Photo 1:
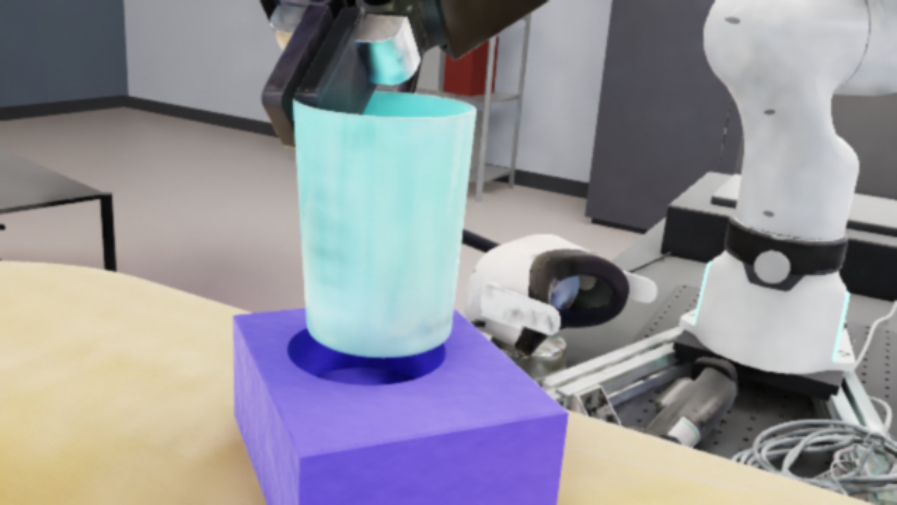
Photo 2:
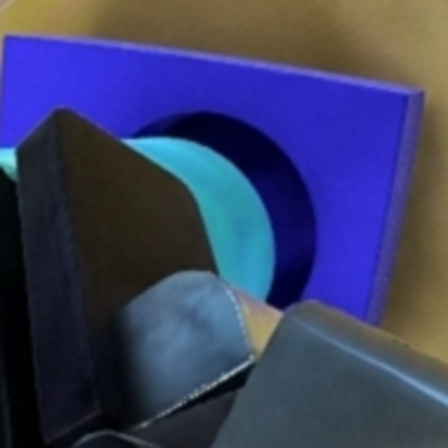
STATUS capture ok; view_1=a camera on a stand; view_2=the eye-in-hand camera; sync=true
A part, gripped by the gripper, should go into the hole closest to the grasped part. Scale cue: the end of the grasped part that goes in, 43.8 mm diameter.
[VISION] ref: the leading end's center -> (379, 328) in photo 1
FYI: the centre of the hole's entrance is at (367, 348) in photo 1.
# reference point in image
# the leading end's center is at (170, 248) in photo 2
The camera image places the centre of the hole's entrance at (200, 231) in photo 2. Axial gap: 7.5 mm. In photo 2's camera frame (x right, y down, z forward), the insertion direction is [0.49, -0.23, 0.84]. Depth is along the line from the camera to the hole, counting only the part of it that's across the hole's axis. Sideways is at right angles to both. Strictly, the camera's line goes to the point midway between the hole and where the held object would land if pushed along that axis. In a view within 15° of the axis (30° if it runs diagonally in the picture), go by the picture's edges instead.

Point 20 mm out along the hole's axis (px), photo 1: (370, 285)
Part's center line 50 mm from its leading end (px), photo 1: (386, 159)
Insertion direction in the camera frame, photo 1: [-0.07, 0.95, 0.31]
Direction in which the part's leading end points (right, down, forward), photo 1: [-0.07, 0.95, 0.32]
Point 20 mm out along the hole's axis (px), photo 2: (158, 253)
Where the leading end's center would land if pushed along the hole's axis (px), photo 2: (185, 240)
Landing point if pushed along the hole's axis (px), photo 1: (378, 351)

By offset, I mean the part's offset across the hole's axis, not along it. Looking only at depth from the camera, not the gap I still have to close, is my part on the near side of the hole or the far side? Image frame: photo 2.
It's on the far side.

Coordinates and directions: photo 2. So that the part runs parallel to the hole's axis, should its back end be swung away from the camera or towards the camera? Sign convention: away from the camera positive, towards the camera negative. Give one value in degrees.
0
